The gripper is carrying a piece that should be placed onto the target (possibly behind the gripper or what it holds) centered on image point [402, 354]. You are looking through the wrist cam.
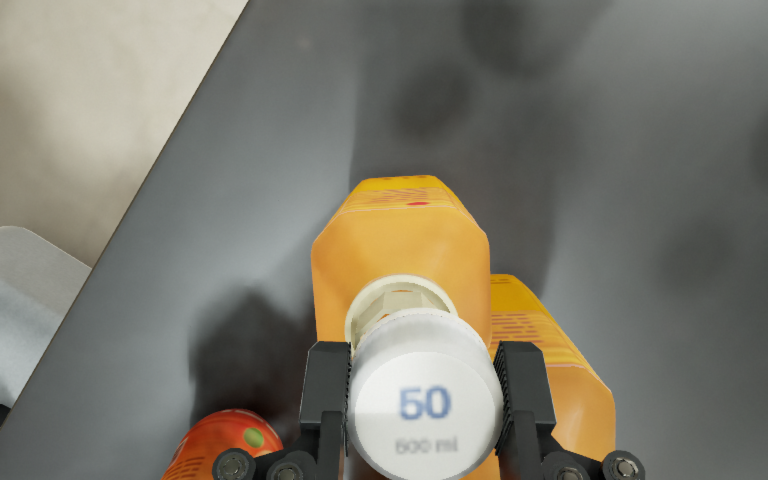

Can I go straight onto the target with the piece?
Not yet. Shift the piece 4.3 mm left and 2.2 mm away from the camera. Then guide it straight on.

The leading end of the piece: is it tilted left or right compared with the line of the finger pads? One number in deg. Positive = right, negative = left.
1

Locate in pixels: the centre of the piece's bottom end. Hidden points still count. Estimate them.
(421, 374)

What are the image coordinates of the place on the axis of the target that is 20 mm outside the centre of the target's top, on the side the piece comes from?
(402, 386)

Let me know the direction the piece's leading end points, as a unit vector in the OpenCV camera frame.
[0.02, -0.19, 0.98]

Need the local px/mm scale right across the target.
3.8

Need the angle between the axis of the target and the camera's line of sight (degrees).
21 degrees

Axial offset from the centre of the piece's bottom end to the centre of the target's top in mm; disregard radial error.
19.2 mm

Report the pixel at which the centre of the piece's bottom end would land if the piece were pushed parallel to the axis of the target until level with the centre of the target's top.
(418, 345)

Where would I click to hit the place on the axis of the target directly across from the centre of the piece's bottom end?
(402, 384)
